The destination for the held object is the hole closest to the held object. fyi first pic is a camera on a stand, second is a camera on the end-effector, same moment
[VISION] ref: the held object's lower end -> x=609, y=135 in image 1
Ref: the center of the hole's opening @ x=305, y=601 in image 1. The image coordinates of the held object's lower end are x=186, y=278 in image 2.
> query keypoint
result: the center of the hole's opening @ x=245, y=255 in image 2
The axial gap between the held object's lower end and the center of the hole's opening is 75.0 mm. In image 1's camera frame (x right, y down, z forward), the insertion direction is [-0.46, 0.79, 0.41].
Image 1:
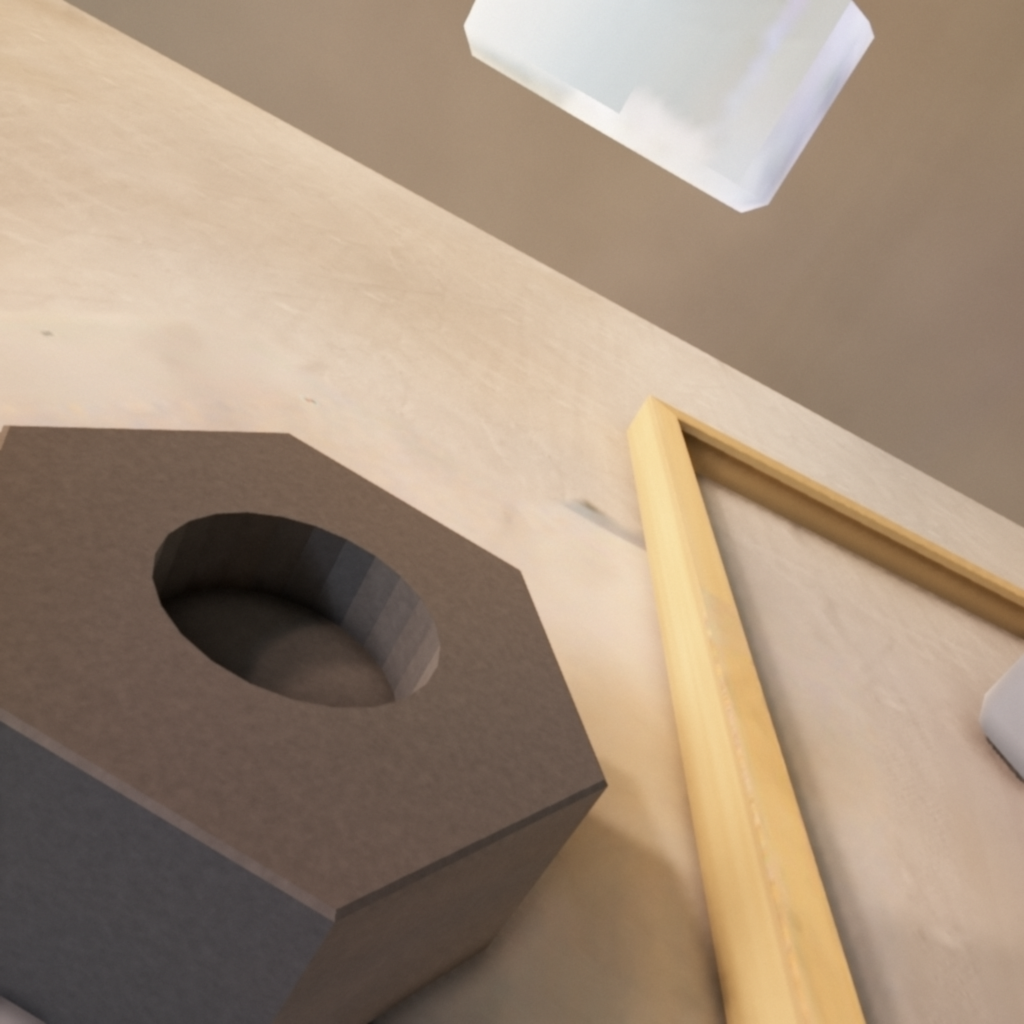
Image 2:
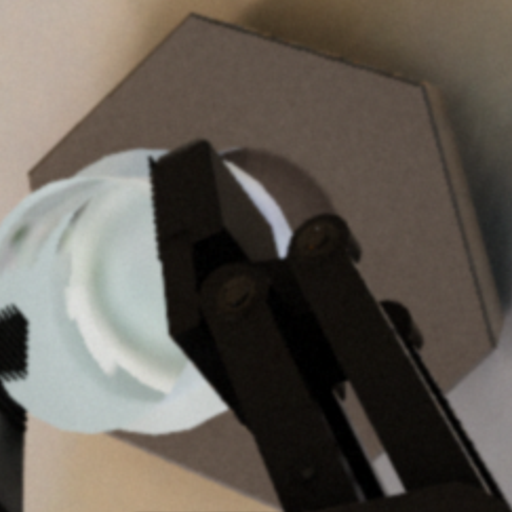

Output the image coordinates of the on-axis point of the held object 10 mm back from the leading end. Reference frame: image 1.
x=657, y=45

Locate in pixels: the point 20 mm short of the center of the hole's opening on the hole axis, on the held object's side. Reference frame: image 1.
x=359, y=491

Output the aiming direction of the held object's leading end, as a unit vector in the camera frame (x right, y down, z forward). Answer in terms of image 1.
[-0.47, 0.80, 0.37]

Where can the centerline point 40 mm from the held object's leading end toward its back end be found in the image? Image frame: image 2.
x=98, y=304

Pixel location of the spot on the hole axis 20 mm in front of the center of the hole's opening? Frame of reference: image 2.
x=223, y=265

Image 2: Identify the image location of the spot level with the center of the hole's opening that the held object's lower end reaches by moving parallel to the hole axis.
x=279, y=236

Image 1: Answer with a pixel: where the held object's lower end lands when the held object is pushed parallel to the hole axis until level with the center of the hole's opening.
x=346, y=635

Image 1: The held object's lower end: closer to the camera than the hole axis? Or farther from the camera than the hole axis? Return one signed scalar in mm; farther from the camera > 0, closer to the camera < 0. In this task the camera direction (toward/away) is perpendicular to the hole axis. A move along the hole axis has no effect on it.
-3.3

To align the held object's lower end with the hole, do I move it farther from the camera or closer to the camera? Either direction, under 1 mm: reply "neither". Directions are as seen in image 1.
Farther

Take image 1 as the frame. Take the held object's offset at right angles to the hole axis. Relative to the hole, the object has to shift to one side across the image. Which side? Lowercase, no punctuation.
left

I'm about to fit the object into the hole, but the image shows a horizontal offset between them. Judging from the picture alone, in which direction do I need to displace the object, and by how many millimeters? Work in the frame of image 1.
Left, 7.5 mm.

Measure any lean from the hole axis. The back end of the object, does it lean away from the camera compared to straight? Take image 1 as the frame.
Yes

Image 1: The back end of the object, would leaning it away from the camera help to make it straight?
No

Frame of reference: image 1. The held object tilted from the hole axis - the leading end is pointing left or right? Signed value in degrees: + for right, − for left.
-1
